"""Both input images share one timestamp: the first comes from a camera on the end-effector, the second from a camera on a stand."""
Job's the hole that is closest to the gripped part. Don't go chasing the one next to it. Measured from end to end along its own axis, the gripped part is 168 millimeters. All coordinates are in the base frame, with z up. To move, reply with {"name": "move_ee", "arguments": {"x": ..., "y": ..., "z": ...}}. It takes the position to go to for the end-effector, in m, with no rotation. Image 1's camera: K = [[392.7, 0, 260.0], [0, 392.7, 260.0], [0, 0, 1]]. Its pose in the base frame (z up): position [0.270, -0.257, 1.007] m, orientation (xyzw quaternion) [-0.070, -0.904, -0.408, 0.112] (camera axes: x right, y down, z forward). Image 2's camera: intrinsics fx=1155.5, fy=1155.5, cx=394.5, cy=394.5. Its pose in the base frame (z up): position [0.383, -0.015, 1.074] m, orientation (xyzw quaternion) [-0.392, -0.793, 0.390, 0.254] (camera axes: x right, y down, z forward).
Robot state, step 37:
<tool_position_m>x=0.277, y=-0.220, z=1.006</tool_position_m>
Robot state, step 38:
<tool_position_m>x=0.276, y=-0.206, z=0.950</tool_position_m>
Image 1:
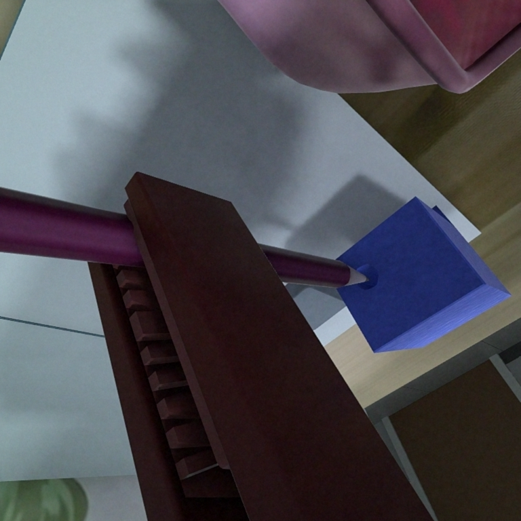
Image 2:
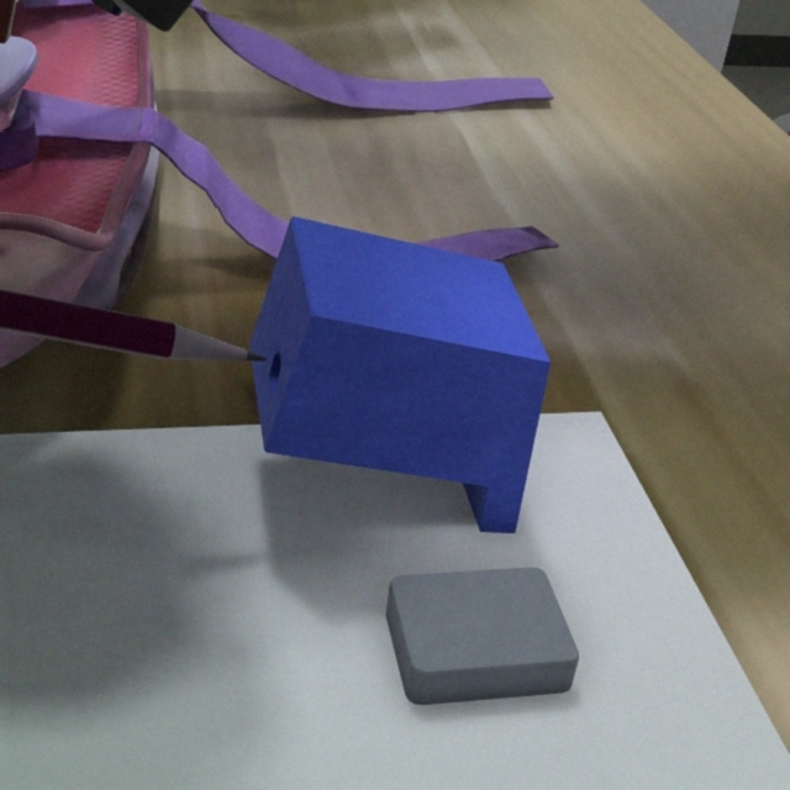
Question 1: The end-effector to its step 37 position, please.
{"name": "move_ee", "arguments": {"x": 0.277, "y": -0.220, "z": 1.006}}
